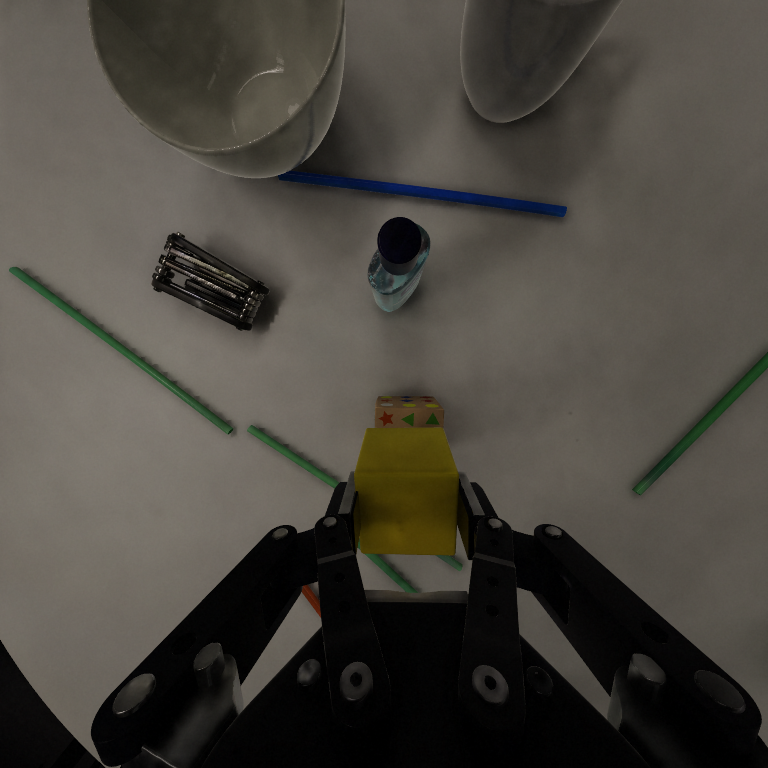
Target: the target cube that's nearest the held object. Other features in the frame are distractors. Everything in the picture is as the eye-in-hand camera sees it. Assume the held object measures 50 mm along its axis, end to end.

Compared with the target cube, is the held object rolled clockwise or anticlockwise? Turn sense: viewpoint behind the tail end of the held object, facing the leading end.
Anticlockwise
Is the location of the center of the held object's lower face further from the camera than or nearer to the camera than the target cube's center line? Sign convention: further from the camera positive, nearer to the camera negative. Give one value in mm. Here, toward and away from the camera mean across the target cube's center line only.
0
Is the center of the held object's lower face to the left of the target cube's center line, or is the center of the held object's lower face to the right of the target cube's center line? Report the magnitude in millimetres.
Left, 4 mm
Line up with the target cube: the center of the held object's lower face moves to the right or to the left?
Right
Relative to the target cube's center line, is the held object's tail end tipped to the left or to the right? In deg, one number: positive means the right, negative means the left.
-2
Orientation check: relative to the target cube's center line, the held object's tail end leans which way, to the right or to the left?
Left
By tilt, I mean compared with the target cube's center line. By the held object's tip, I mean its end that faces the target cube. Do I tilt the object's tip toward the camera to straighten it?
No.
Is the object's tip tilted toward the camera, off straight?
Yes.
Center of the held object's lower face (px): [404, 460]
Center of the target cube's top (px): [408, 441]
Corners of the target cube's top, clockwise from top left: [375, 407], [444, 409], [441, 475], [373, 472]
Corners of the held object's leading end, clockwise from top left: [365, 426], [443, 426], [441, 492], [369, 491]
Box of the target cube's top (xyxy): [373, 407, 444, 475]
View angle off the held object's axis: 33 degrees
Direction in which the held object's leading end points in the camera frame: [0.05, -0.30, 0.95]
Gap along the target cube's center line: 35 mm
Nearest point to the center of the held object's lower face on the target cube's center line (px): [410, 459]
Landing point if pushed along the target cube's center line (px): [403, 442]
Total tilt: 10 degrees
